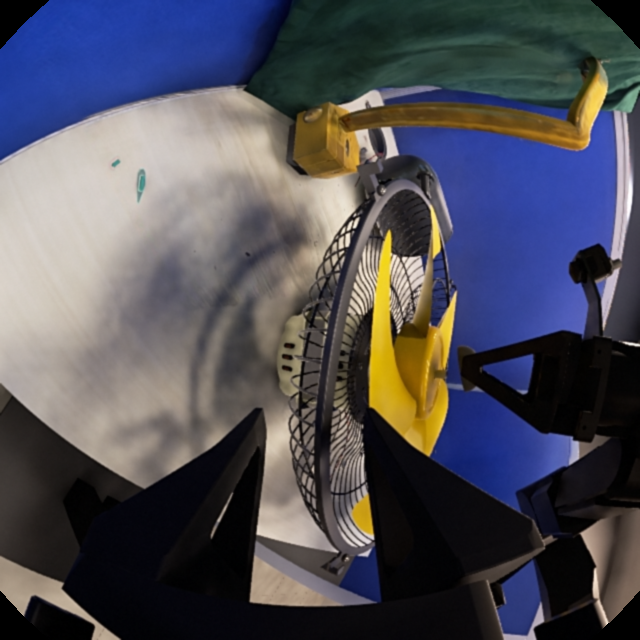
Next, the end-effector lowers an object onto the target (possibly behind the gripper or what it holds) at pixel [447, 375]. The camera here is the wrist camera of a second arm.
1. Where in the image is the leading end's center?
(462, 369)

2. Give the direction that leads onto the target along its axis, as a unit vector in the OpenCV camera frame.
[-0.82, -0.06, 0.56]

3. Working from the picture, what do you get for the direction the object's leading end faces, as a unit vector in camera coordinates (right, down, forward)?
[-0.81, 0.23, 0.54]

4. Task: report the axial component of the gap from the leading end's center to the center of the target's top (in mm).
12

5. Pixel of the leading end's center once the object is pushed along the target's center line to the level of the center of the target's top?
(448, 367)

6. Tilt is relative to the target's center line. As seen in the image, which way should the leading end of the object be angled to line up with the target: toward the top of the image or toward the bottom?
top

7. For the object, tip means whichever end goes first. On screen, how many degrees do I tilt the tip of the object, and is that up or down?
16°, up

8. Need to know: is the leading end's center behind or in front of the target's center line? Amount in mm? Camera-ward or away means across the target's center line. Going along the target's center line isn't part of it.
Can't tell exactly from this view: probably between 3 mm in front and 21 mm behind. I'd look again from closer, or from another side.

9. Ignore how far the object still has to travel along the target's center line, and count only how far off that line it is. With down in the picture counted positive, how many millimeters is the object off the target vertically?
-6 mm
